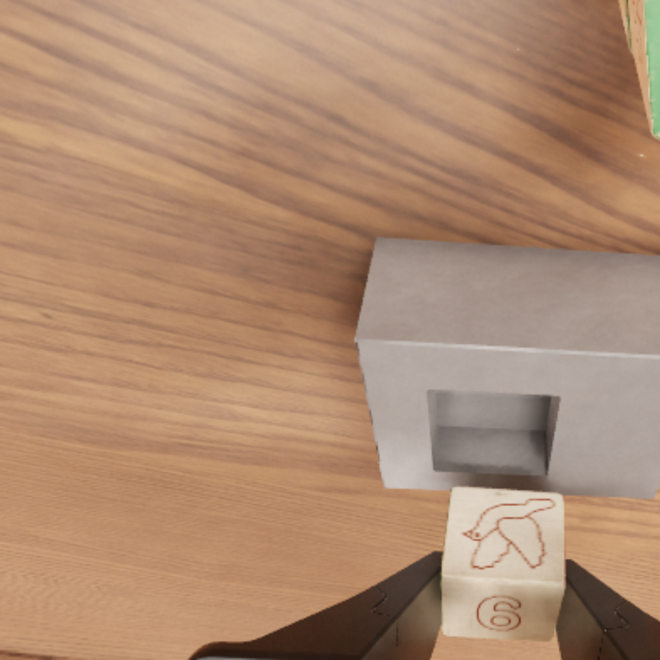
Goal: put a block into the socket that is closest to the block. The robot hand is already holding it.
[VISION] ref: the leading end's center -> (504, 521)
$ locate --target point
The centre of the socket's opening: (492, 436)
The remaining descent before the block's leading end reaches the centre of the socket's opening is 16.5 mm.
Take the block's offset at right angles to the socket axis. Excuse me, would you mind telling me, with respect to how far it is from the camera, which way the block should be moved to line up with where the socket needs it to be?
Nearer the camera
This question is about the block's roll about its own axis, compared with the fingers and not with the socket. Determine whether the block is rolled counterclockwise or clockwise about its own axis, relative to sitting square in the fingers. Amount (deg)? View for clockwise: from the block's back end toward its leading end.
Clockwise, 1°
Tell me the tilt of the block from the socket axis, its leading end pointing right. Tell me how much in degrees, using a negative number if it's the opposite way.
1
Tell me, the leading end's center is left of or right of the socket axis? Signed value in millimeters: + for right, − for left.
4
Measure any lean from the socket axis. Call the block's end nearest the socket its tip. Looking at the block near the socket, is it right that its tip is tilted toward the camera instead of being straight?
No
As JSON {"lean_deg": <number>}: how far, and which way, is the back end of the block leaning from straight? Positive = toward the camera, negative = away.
{"lean_deg": 5}
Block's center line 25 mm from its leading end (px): (500, 597)
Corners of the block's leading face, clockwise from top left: (451, 483), (563, 491), (551, 554), (452, 548)
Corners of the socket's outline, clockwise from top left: (426, 389), (561, 396), (547, 476), (433, 471)
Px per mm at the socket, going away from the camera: 2.4
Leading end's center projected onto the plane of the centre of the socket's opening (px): (505, 475)
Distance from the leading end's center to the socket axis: 18 mm
